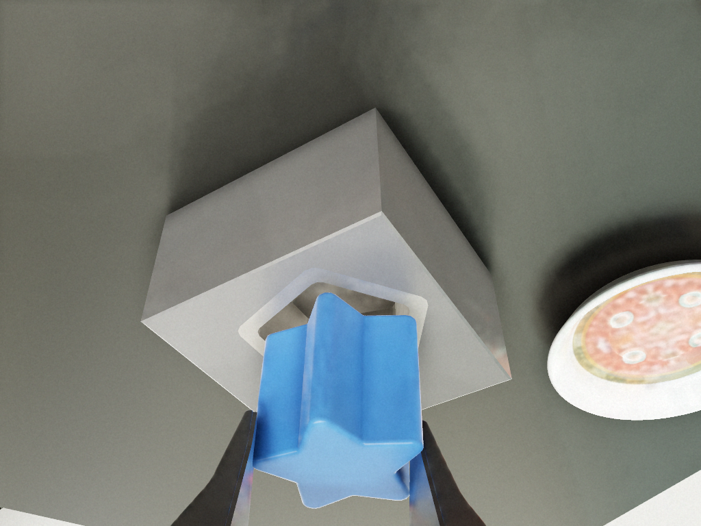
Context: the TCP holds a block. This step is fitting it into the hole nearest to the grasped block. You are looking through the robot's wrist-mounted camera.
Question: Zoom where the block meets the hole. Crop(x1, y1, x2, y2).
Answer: crop(210, 240, 490, 520)
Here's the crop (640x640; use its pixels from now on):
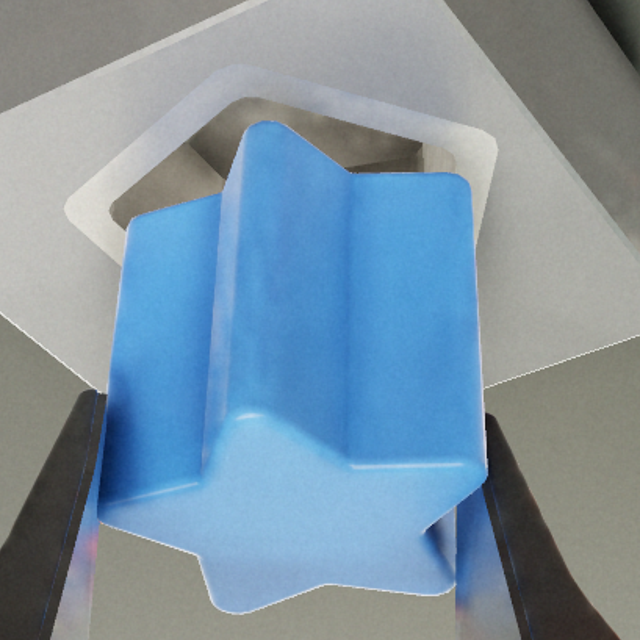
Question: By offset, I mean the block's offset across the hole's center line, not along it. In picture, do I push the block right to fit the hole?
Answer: No
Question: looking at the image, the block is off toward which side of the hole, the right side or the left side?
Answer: the right side
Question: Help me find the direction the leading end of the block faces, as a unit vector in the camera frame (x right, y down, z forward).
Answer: [0.02, -0.71, 0.70]
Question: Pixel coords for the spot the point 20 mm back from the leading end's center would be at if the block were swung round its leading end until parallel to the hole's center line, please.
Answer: [309, 371]
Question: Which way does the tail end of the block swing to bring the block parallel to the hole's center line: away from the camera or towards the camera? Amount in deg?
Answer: 0°
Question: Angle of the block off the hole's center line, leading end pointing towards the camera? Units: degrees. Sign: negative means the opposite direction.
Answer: 0
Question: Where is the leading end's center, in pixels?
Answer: [308, 235]
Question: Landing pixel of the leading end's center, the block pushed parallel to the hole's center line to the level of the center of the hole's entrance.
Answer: [308, 218]
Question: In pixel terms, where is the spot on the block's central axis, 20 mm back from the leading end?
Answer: [304, 371]
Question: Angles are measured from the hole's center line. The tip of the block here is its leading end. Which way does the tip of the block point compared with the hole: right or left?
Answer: Right
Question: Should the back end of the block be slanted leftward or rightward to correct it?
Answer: It should be slanted rightward.
